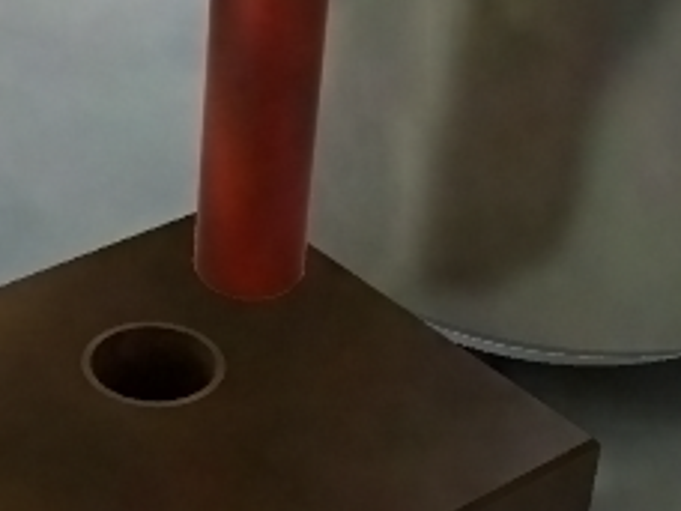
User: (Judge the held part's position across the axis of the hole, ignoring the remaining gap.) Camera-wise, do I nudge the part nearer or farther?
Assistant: nearer
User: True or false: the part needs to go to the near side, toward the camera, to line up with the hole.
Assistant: True
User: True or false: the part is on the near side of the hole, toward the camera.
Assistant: False
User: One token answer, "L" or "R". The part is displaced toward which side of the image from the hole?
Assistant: R
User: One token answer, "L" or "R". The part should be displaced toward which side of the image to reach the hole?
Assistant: L
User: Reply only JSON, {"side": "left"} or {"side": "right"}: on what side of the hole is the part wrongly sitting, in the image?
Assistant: {"side": "right"}
